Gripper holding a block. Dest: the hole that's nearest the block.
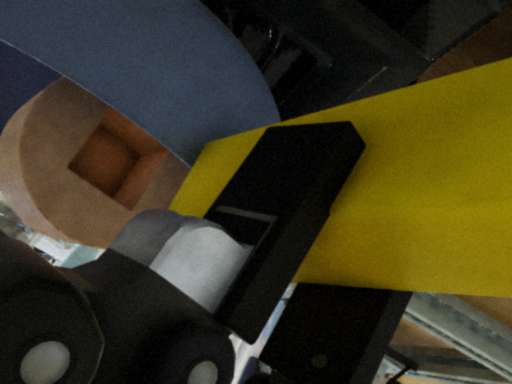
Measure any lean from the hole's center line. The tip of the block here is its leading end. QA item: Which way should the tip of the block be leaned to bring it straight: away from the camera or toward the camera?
The tip should be leaned 6° away from the camera.

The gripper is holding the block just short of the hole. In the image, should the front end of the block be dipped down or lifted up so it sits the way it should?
up

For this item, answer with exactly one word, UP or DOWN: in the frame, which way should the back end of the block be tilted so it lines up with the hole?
DOWN

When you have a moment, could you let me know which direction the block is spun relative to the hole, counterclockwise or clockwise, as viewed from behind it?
Clockwise

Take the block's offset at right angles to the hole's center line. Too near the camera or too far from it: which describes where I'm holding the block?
Too far from it.

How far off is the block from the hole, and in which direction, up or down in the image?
19.1 mm down
